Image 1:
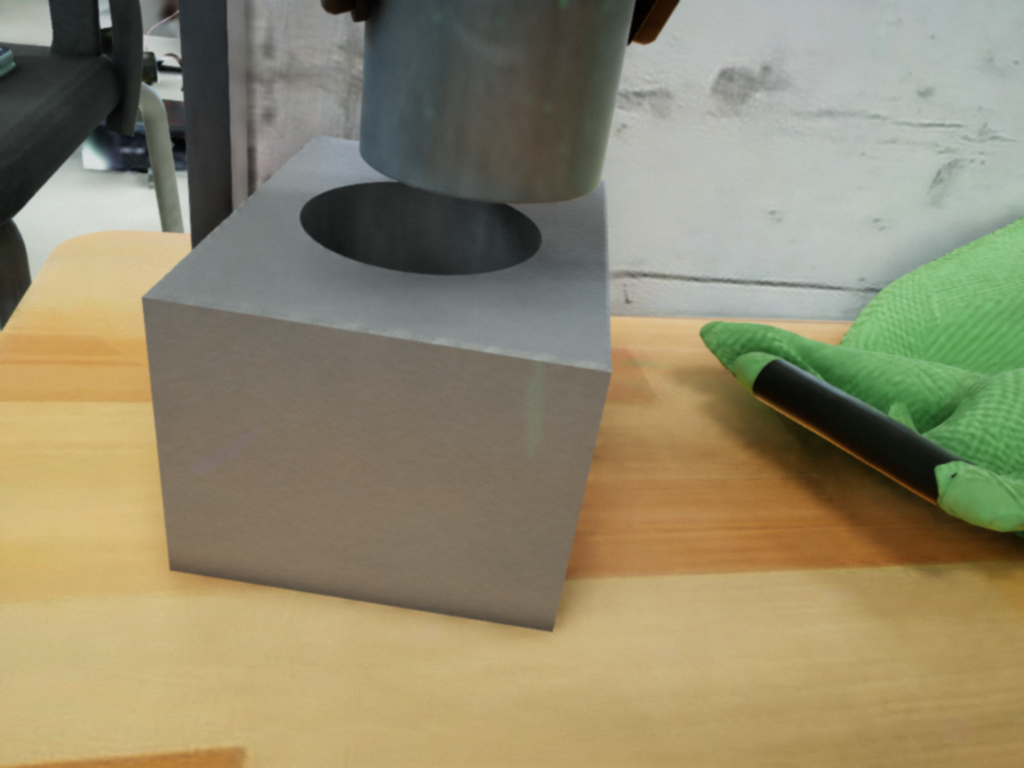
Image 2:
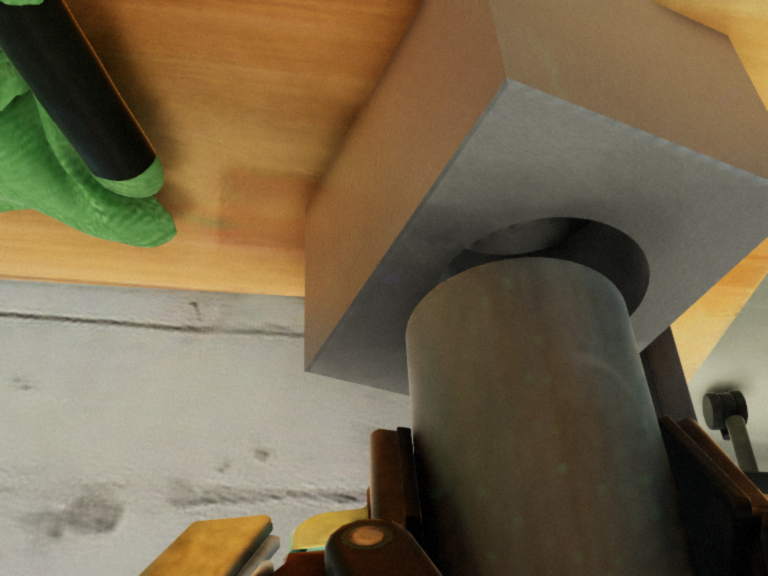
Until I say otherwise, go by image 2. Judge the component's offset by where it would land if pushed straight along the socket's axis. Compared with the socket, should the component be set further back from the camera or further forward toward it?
Further back

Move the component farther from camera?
Yes

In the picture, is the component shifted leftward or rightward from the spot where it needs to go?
It's shifted leftward.
